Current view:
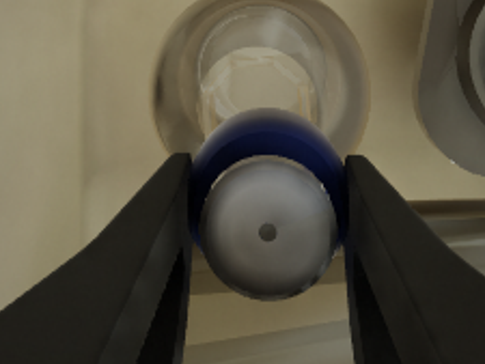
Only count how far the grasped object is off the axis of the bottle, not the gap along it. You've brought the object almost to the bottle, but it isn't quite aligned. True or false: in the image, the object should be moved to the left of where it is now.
True
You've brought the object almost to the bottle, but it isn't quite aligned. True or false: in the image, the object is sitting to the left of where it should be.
False
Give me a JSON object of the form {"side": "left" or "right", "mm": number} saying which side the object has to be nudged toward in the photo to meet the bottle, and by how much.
{"side": "left", "mm": 2.0}
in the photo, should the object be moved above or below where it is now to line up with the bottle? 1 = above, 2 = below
1
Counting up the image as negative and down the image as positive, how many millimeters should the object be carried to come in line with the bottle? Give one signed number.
-11.6 mm
